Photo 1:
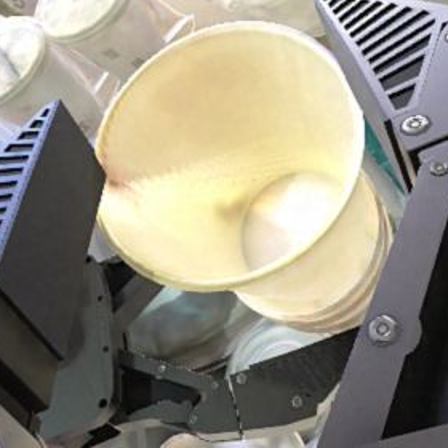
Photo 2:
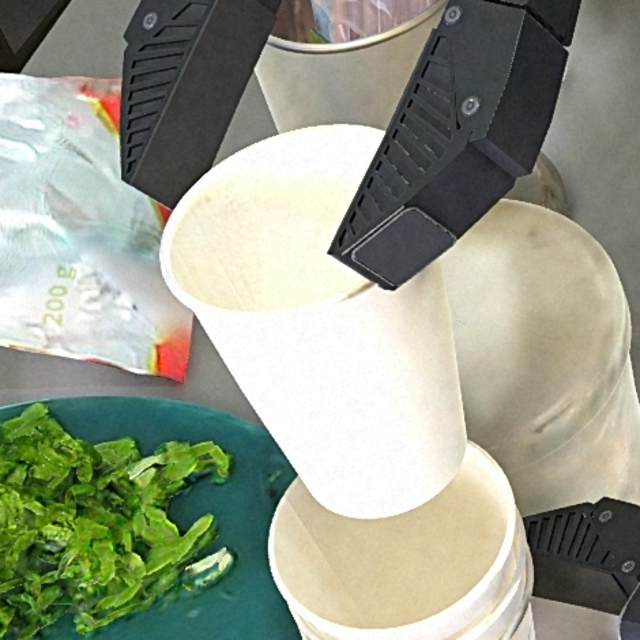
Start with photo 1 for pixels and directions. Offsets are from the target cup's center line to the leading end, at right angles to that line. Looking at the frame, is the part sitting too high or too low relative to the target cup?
Too low
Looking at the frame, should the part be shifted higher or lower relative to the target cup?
Higher
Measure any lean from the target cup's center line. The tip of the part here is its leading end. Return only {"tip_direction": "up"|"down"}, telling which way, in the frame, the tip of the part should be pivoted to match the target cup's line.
{"tip_direction": "down"}
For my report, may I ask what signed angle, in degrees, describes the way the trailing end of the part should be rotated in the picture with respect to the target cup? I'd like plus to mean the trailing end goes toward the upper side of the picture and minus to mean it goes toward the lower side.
+3°
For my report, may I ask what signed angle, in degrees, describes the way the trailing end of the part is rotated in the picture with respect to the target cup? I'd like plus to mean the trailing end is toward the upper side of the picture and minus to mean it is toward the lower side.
-3°
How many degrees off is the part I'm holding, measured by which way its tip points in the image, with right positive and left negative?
-6°
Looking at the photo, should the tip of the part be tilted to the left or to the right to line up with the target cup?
To the right.
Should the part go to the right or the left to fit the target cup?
It should go to the left.
